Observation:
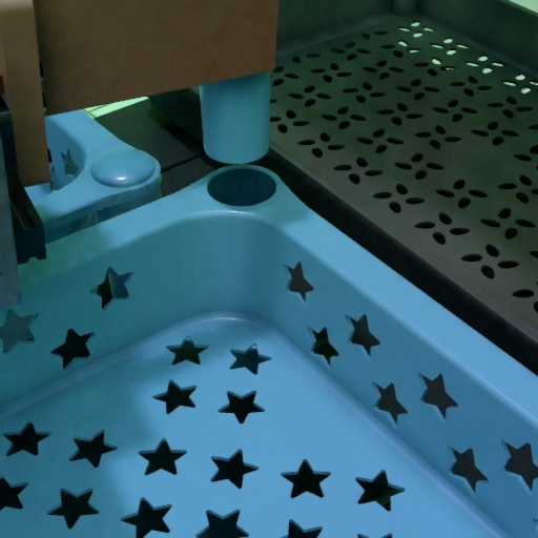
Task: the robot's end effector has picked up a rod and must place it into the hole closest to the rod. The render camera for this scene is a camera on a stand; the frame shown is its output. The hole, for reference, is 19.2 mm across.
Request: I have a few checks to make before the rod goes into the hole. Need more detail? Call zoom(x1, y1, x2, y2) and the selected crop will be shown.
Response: zoom(160, 70, 360, 270)
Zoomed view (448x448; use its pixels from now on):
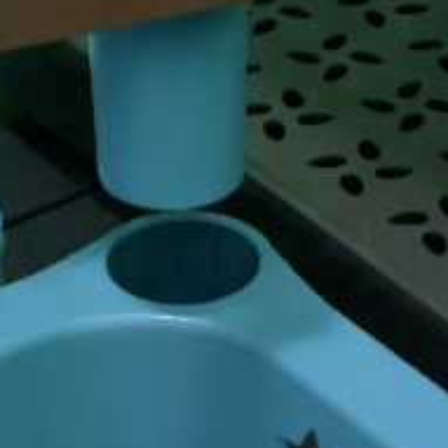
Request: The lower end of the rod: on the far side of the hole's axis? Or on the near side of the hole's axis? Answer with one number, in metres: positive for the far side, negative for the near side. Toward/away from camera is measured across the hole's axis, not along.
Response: -0.0039
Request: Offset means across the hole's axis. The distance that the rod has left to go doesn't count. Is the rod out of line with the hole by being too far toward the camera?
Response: Yes
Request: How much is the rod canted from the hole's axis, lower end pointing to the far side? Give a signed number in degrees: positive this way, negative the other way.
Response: -1.0
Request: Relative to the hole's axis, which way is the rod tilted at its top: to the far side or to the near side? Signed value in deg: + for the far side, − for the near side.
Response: 1.0
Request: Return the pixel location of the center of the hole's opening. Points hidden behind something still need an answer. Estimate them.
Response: [183, 259]
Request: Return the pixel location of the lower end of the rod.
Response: [172, 178]
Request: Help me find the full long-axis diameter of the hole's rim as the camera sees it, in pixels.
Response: 155
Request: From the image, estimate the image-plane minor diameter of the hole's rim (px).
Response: 86
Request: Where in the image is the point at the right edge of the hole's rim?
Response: [261, 257]
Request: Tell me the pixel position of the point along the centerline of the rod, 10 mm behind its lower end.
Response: [170, 103]
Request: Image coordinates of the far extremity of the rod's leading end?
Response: [171, 141]
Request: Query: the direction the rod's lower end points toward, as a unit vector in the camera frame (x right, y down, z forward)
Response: [0.01, 0.79, 0.61]
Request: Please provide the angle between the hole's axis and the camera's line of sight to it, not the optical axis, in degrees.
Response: 56.4
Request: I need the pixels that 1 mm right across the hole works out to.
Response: 8.0
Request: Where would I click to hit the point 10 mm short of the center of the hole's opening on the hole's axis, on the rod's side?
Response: [181, 190]
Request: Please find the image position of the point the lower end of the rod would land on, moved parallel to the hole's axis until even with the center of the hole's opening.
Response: [175, 277]
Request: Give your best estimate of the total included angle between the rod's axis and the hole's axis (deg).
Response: 1.0
